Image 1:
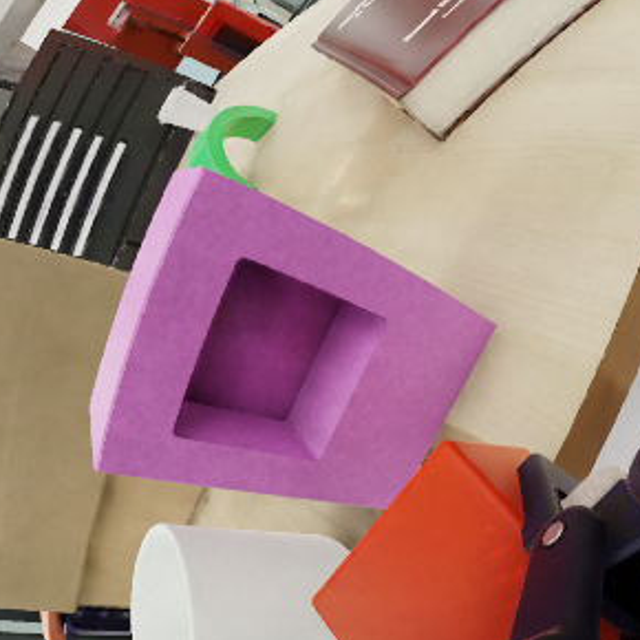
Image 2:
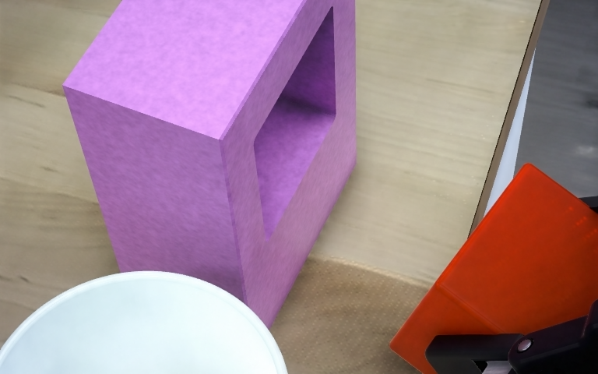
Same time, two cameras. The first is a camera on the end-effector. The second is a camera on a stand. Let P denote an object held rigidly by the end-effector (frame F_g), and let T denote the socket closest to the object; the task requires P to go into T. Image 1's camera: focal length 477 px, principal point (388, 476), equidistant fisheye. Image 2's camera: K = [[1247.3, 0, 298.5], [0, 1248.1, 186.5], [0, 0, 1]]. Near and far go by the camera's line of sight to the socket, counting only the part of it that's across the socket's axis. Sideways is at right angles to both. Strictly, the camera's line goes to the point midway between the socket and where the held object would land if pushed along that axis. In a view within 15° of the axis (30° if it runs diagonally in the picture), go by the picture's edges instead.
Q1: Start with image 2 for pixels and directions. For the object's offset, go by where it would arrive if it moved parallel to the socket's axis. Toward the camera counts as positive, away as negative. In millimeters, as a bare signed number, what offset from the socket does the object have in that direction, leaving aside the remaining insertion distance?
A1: -13.6
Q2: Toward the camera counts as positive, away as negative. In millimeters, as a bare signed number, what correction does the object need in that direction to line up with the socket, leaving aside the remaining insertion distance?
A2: 13.6
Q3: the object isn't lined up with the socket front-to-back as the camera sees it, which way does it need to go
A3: forward, toward the camera
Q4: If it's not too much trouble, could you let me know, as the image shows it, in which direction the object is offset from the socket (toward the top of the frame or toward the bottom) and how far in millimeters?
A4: Toward the bottom of the frame, 21.1 mm
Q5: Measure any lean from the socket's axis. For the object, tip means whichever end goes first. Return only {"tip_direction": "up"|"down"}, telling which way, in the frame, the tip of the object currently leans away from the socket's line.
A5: {"tip_direction": "up"}
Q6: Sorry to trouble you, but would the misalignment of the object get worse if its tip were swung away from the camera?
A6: No
